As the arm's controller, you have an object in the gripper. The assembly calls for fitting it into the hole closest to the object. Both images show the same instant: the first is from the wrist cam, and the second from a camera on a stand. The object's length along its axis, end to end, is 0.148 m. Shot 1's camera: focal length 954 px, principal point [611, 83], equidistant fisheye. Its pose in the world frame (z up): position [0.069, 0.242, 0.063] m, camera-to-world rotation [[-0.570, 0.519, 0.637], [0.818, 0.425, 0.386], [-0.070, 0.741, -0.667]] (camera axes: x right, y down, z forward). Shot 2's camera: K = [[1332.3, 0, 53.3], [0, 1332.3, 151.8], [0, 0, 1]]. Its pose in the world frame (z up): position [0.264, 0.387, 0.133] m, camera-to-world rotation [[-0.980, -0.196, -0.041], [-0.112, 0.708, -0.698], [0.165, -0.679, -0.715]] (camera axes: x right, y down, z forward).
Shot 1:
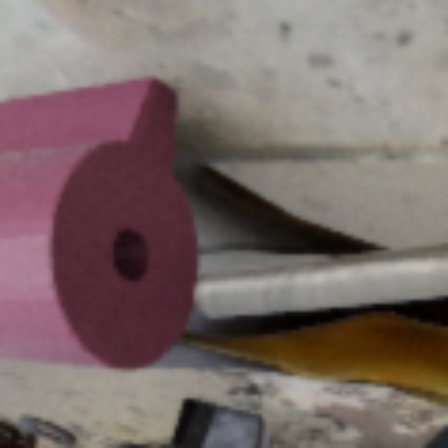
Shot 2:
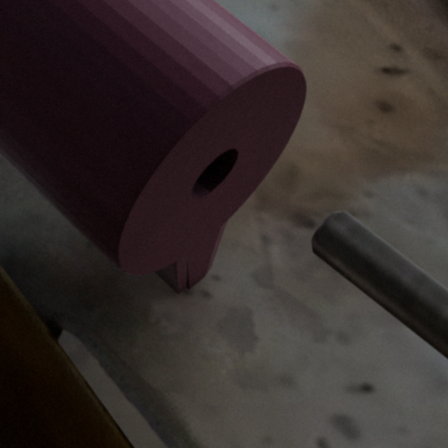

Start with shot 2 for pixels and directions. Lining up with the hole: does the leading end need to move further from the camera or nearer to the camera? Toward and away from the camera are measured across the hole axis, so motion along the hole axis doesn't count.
further
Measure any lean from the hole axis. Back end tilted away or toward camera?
away
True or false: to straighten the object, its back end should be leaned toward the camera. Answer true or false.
true
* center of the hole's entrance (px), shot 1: [131, 255]
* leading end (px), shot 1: [204, 294]
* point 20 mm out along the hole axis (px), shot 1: [216, 252]
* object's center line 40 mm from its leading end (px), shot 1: [415, 275]
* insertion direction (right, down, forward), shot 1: [-0.97, 0.11, 0.23]
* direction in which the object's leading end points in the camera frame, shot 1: [-0.96, 0.17, 0.24]
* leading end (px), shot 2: [322, 226]
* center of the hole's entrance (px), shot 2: [214, 174]
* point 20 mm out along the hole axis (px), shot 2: [313, 259]
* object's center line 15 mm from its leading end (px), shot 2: [406, 295]
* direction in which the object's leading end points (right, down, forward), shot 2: [-0.69, -0.61, 0.38]
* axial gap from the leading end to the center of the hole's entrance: 20 mm
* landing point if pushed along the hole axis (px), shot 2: [223, 142]
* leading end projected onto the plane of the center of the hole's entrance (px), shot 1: [120, 294]
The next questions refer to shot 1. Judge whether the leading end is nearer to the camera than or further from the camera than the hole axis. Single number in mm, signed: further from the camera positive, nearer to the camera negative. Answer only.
-3
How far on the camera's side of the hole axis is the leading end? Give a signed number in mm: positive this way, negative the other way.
3
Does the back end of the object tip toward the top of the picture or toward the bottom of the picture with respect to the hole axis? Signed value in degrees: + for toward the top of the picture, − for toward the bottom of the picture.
3.1
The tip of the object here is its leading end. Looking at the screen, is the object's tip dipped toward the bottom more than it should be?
Yes
